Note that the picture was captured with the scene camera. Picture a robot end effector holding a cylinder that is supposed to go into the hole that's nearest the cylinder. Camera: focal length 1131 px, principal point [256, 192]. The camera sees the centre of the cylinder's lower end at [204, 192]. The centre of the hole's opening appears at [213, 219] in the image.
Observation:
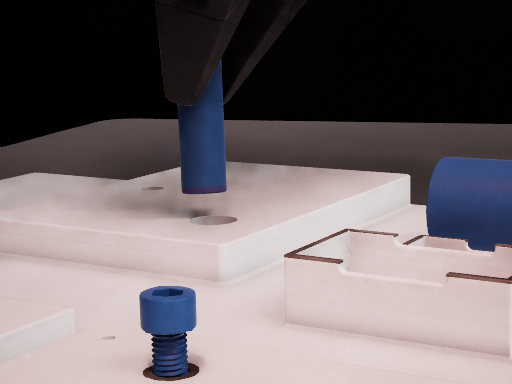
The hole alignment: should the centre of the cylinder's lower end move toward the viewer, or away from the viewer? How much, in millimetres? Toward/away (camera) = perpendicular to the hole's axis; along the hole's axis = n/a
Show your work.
Bottom at [204, 192], hole at [213, 219]
Gap along the axis ≈ 9.1 mm
Pushed straight in, it lands at [205, 217]
Its miss has a component of 2.7 px away from the viewer
Scale that way ≈ 0.56 px/mm
Offset = 2.7 / 0.56 = 4.8 mm
=> 4.8 mm toward

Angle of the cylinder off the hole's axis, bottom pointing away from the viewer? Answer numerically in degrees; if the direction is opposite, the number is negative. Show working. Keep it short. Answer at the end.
If it were straight, the cylinder would be seen about 80° from end-on
It's seen about 86° from end-on
Its tail end leans 86 - 80 = 6° away from the viewer, so its bottom points toward the viewer
=> -6

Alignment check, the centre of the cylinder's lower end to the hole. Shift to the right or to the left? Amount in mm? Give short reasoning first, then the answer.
Bottom at [204, 192], hole at [213, 219]
Gap along the axis ≈ 9.1 mm
Pushed straight in, it lands at [205, 217]
Its miss has a component of 8.0 px to the left
Scale that way ≈ 2.83 px/mm
Offset = 8.0 / 2.83 = 2.8 mm
=> 2.8 mm right

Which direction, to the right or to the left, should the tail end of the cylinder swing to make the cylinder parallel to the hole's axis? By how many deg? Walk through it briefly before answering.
Bottom at [204, 192]
30 mm back along its center line: [200, 107]
If it were straight, that would be at [201, 108]
The difference has a component of 1.3 px to the left
At about 2.85 px/mm, that's 1.3 / 2.85 = 0.5 mm
Its tail end leans asin(0.5 / 30) = 1° that way, so its bottom points to the right
=> 1° right

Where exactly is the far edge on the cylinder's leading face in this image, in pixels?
[204, 191]

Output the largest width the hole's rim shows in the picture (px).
48

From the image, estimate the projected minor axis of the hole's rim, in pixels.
10

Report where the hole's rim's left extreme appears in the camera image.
[189, 220]

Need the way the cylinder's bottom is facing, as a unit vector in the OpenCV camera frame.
[0.04, 1.00, 0.07]
